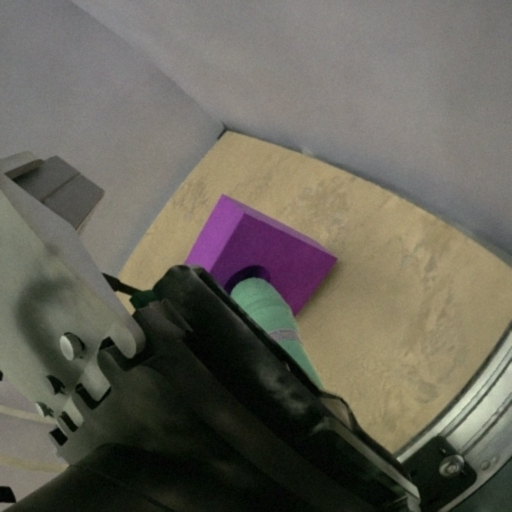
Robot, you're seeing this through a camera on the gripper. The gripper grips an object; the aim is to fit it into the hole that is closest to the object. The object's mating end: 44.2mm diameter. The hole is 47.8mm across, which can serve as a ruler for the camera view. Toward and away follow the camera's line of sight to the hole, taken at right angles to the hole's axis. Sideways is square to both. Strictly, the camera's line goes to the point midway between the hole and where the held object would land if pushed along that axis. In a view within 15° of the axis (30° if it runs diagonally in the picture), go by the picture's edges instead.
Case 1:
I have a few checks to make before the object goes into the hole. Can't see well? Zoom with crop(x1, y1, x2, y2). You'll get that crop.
crop(200, 250, 300, 350)
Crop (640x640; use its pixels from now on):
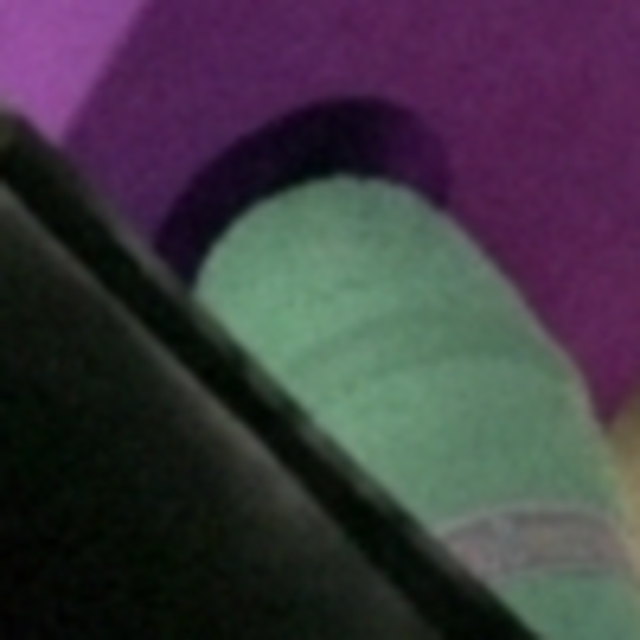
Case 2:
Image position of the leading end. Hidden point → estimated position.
(318, 273)
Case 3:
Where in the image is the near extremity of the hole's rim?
(231, 144)
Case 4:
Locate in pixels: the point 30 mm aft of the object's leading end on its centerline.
(387, 427)
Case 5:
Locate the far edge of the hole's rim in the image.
(364, 323)
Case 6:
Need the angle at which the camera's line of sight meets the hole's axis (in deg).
51°
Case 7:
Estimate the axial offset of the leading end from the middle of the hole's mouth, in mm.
6.2 mm
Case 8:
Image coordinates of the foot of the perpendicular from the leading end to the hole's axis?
(324, 269)
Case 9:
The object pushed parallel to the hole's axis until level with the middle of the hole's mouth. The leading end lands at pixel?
(297, 244)
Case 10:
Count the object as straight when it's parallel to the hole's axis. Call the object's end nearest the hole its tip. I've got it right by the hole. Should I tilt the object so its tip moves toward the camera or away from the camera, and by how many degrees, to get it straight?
Tip toward the camera, 10°
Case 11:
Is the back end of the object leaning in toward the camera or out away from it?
toward
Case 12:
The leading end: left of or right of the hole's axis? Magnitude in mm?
Left, 0.9 mm
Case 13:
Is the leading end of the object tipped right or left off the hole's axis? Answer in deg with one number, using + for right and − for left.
9
